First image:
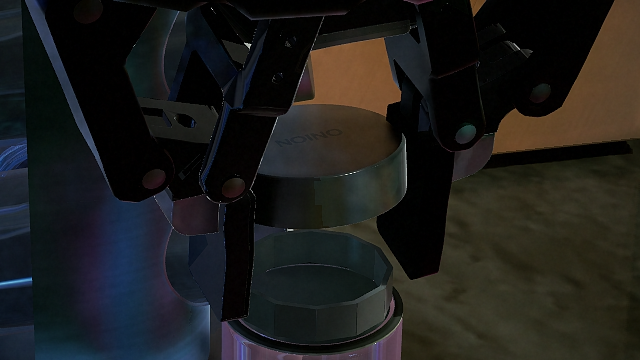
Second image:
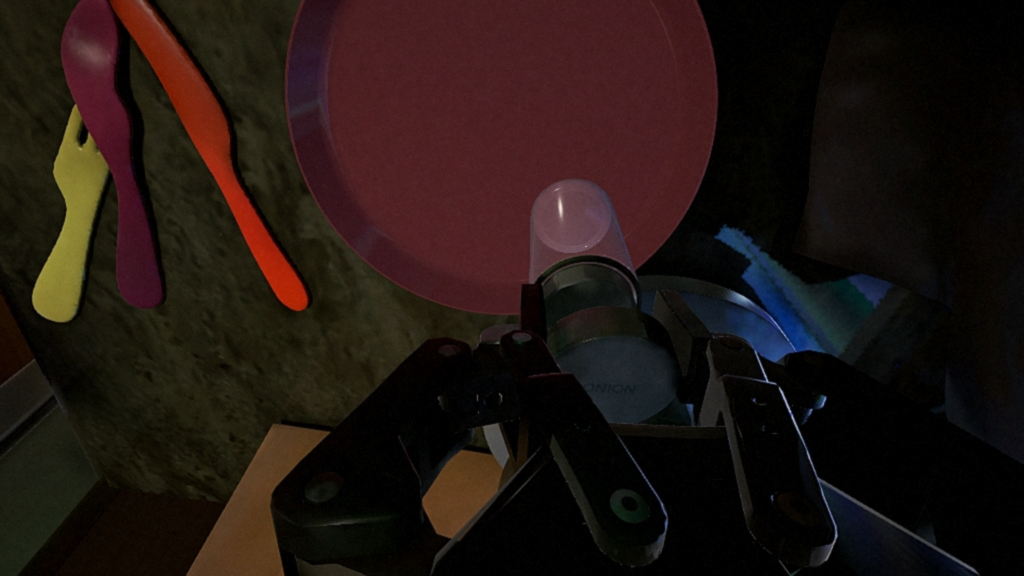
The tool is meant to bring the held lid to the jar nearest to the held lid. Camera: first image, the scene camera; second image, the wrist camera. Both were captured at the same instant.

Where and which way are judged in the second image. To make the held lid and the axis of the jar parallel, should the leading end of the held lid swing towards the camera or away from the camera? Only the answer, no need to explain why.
away
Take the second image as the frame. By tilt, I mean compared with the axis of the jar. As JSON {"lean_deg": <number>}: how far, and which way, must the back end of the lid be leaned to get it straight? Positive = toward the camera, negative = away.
{"lean_deg": 5}
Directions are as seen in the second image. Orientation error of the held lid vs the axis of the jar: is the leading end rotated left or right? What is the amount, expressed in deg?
0 degrees
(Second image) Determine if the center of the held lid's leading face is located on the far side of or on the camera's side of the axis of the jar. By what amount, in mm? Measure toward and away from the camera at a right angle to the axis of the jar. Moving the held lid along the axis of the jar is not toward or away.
2.9 mm to the camera's side
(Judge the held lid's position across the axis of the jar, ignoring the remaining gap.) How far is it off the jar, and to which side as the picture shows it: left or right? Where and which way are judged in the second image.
3.2 mm to the right
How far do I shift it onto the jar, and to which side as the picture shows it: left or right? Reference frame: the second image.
3.2 mm to the left
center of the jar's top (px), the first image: (313, 267)
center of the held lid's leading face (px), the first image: (312, 189)
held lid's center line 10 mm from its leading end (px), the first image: (310, 149)
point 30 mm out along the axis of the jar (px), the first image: (316, 154)
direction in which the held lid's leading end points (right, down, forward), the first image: [0.04, 0.91, 0.41]
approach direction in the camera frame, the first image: [-0.02, 0.88, 0.47]
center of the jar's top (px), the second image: (587, 320)
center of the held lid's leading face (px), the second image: (602, 356)
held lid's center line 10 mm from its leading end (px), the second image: (607, 380)
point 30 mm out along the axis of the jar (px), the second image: (596, 379)
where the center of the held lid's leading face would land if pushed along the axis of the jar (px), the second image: (594, 313)
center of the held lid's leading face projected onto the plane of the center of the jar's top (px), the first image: (310, 276)
